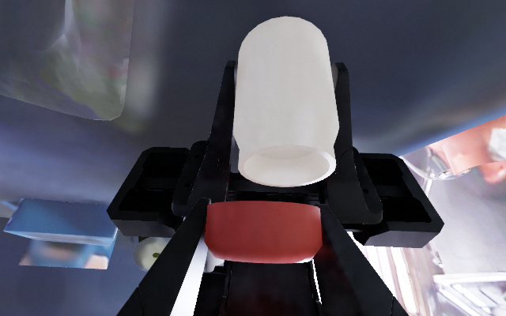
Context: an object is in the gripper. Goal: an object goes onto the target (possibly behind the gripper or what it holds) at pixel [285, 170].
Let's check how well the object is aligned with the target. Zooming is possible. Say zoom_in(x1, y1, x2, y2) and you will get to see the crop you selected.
zoom_in(150, 80, 370, 300)
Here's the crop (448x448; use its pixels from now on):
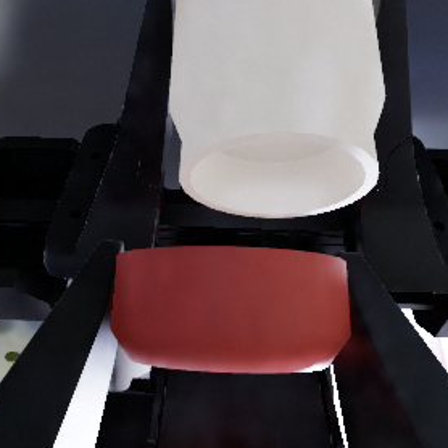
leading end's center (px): [229, 262]
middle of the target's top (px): [275, 183]
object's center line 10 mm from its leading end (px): [228, 318]
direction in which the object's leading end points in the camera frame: [0.03, -0.94, 0.33]
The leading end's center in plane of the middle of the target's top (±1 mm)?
no
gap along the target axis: 10.9 mm
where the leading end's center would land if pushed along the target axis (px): [230, 208]
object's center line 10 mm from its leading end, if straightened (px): [228, 317]
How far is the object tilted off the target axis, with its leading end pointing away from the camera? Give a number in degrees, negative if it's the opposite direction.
-9.1
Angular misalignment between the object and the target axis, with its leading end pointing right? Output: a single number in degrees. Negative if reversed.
0.1
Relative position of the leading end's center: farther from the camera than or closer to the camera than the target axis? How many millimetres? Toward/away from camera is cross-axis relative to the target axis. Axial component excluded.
11.7 mm farther
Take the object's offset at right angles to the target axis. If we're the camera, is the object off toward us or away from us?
away from us
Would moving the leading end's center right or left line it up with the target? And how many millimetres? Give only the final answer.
8.4 mm right
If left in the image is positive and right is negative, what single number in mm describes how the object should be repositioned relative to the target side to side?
-8.4 mm
